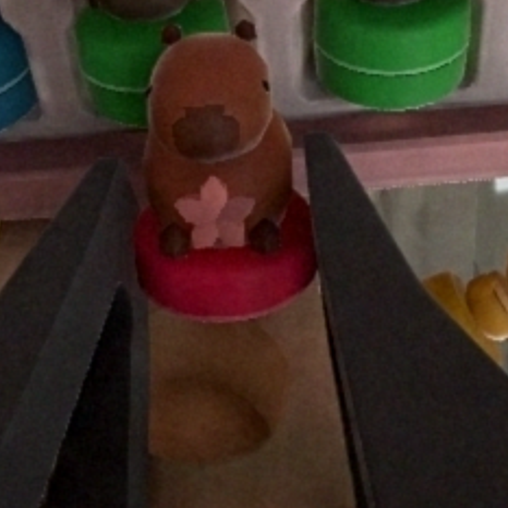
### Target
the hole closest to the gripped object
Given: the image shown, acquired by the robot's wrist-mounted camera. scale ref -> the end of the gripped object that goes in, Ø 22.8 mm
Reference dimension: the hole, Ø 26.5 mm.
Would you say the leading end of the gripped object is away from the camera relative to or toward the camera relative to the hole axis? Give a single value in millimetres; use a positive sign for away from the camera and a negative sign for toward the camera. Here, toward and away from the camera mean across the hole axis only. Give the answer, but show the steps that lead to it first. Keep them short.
Leading end at (227, 260), hole at (197, 377)
Gap along the axis ≈ 23.0 mm
Pushed straight in, it lands at (215, 377)
Its miss has a component of 2.0 px away from the camera
Scale that way ≈ 5.92 px/mm
Offset = 2.0 / 5.92 = 0.3 mm
=> +0.3
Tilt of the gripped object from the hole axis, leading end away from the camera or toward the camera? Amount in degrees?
Toward, 7 deg
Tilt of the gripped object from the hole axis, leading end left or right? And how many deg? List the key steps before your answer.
Leading end at (227, 260)
30 mm back along its center line: (207, 36)
If it were straight, that would be at (249, 54)
The difference has a component of 44.6 px left
At about 9.53 px/mm, that's 44.6 / 9.53 = 4.7 mm
Its tail end leans asin(4.7 / 30) = 9° that way, so its leading end points right
=> Right, 9 deg
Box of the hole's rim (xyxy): [100, 305, 291, 463]
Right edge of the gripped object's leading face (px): (320, 257)
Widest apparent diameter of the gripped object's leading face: 184 px
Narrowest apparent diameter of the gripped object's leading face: 114 px
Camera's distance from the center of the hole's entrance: 12.5 cm
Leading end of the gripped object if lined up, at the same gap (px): (207, 260)
